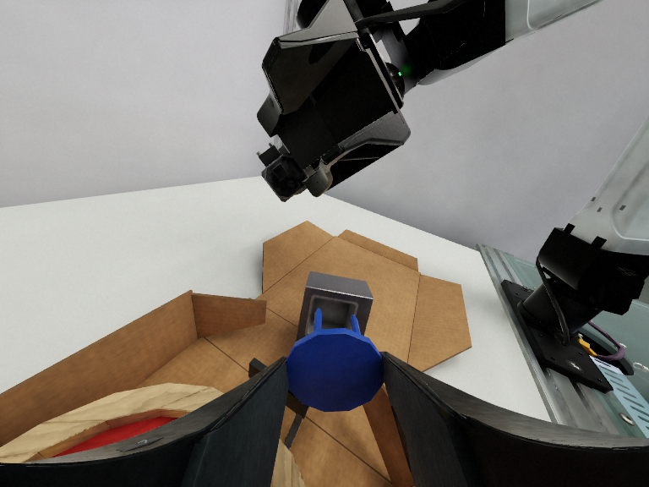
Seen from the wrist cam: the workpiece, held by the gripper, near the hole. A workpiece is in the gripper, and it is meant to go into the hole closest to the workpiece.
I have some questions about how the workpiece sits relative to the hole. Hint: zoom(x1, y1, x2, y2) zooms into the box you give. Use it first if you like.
zoom(280, 270, 420, 410)
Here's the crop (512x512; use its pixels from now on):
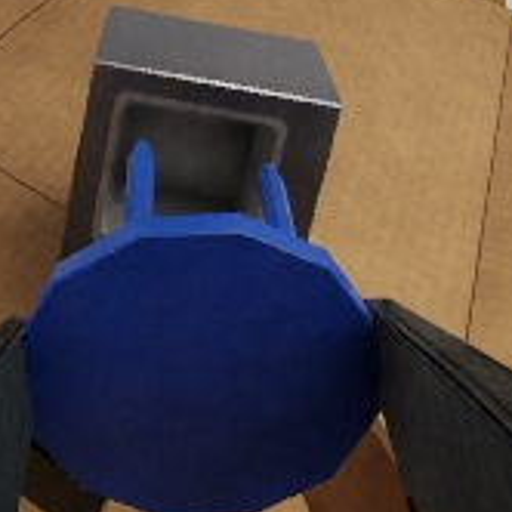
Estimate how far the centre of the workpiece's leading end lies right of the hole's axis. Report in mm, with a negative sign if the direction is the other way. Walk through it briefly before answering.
Leading end at (191, 209), hole at (187, 182)
Gap along the axis ≈ 16.4 mm
Pushed straight in, it lands at (191, 162)
Its miss has a component of 4.2 px right
Scale that way ≈ 4.67 px/mm
Offset = 4.2 / 4.67 = 0.9 mm
So: 0.9
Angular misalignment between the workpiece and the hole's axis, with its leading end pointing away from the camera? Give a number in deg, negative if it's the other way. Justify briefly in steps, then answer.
If it were straight, the workpiece would be seen about 34° from end-on
It's seen about 38° from end-on
Its back end leans 38 - 34 = 4° away from the camera, so its leading end points toward the camera
So: -4
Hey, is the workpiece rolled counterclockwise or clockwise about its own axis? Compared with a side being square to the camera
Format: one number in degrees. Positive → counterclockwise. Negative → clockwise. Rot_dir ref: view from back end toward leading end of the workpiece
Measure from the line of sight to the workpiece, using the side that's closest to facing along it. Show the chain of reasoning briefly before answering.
Across its leading end, its midline runs from (123, 197) to (259, 220)
Square to the camera, that would run from (122, 211) to (261, 206)
So it's rolled about 14° clockwise
So: -14
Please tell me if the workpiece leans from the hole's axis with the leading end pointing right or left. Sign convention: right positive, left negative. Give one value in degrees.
-1
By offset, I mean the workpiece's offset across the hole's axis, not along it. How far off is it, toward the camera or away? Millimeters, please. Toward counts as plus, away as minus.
+4.8 mm
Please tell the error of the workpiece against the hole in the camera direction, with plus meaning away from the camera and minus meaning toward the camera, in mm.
-4.8 mm
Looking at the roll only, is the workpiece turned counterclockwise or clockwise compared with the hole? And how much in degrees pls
Clockwise, 1°
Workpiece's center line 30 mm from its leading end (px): (197, 339)
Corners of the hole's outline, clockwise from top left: (124, 98), (279, 127), (247, 262), (98, 235)
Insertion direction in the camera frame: [0.03, -0.21, 0.98]
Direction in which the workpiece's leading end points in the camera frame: [0.01, -0.27, 0.96]
